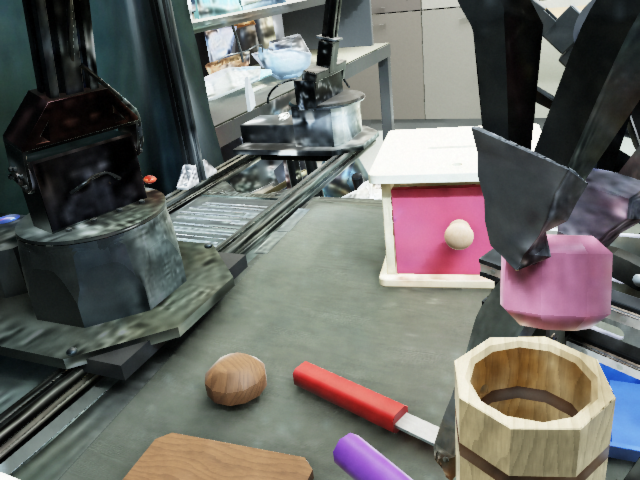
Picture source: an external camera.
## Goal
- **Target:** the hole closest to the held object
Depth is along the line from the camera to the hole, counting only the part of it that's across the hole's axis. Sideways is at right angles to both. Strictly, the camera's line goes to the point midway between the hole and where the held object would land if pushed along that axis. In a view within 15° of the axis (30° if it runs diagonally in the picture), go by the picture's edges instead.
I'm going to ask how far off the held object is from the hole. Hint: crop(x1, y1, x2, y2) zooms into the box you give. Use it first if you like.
crop(310, 150, 640, 480)
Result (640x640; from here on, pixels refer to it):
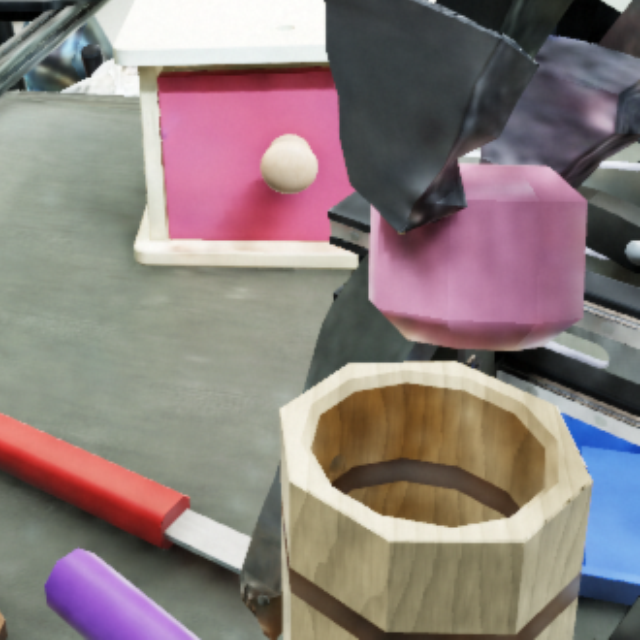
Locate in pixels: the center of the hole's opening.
[427, 443]
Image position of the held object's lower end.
[469, 338]
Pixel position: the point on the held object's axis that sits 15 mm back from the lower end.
[472, 234]
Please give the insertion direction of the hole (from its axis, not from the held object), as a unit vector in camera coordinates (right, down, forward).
[0.11, 0.91, 0.41]
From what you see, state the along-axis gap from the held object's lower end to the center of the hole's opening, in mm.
18.4
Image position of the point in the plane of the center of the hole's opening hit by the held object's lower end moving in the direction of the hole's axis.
[462, 442]
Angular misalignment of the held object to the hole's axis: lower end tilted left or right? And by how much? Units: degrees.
1 degree right
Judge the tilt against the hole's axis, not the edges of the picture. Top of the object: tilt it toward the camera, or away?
Toward
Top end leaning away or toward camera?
away
